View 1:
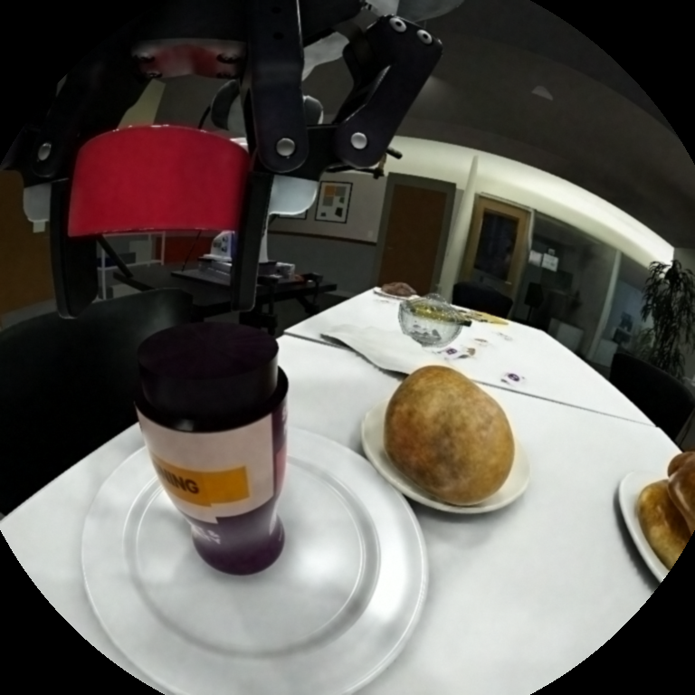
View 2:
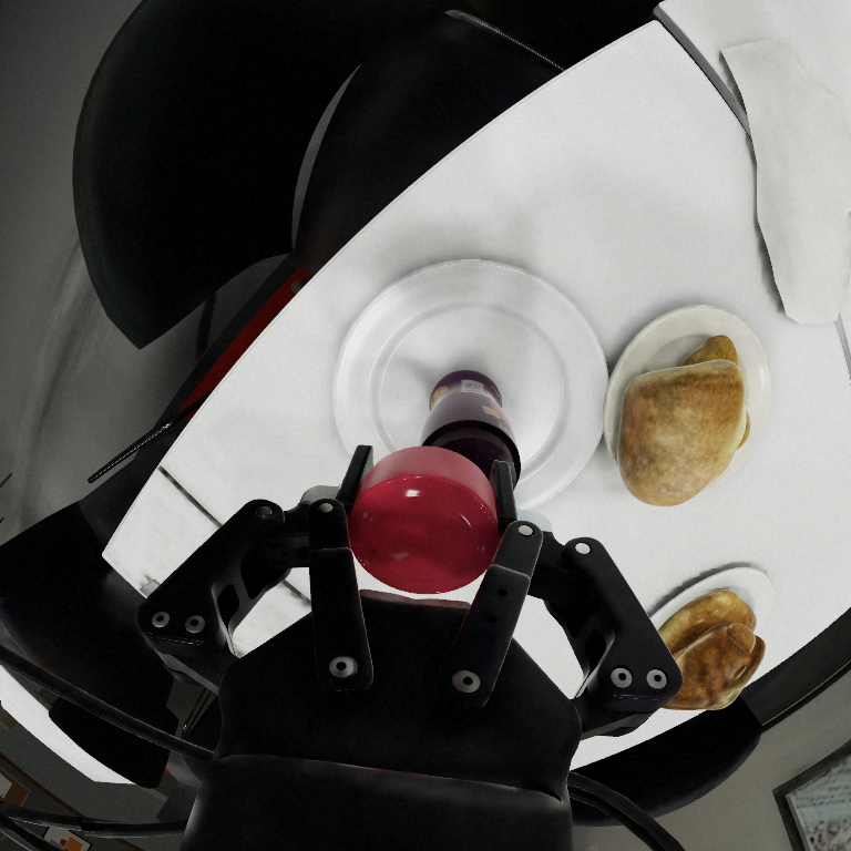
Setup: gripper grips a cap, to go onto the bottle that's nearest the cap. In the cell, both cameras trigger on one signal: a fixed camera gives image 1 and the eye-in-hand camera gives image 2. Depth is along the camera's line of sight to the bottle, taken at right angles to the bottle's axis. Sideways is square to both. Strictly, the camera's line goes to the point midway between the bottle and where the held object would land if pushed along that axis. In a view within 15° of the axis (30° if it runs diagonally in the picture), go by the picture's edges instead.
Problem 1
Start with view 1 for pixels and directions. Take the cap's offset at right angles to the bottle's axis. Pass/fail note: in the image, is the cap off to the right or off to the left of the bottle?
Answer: Off to the left
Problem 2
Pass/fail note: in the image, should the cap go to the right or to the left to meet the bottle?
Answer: To the right
